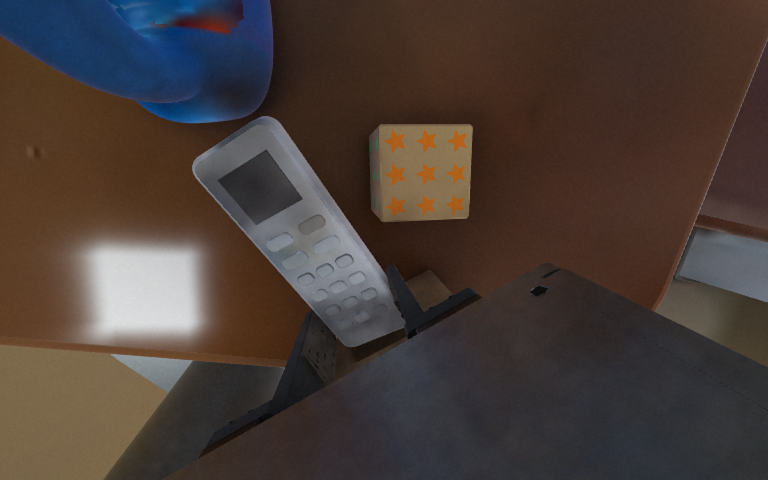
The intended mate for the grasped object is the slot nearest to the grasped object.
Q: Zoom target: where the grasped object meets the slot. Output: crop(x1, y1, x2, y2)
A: crop(130, 100, 510, 480)
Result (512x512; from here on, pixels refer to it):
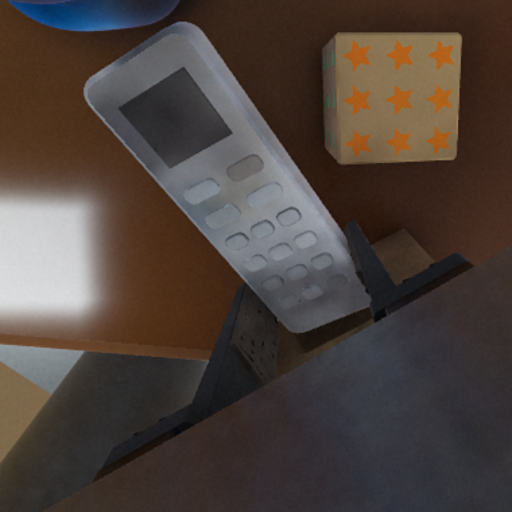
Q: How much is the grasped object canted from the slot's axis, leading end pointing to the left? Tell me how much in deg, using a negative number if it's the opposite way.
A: -7
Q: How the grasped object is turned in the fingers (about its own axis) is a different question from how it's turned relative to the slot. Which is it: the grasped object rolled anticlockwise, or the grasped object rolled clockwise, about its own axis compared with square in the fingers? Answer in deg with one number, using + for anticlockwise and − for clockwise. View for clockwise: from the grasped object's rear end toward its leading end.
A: -12
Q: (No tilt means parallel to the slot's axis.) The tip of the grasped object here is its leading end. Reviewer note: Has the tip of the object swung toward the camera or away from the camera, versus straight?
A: The tip has swung 10° away from the camera.
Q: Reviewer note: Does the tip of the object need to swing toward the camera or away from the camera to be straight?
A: The tip needs to swing 10° toward the camera.
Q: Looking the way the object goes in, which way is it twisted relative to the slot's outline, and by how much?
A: Clockwise, 15°
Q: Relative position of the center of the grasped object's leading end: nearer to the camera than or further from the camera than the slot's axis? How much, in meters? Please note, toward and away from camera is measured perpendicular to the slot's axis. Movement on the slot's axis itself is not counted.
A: further, 0.0042 m
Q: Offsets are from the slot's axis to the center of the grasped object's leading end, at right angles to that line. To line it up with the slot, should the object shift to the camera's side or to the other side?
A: the camera's side
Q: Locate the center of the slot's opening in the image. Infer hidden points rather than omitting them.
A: (340, 321)
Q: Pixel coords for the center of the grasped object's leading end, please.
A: (337, 310)
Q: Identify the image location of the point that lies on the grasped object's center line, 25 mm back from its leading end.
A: (309, 274)
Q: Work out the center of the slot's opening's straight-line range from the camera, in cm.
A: 19.8 cm
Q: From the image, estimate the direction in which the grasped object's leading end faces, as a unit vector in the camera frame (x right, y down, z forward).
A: [0.48, 0.75, 0.45]
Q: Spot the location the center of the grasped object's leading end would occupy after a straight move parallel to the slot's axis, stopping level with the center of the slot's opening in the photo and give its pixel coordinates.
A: (340, 315)
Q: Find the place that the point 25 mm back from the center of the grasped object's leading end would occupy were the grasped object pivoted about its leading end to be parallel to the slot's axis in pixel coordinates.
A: (313, 266)
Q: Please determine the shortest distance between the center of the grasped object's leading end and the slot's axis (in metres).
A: 0.0043 m
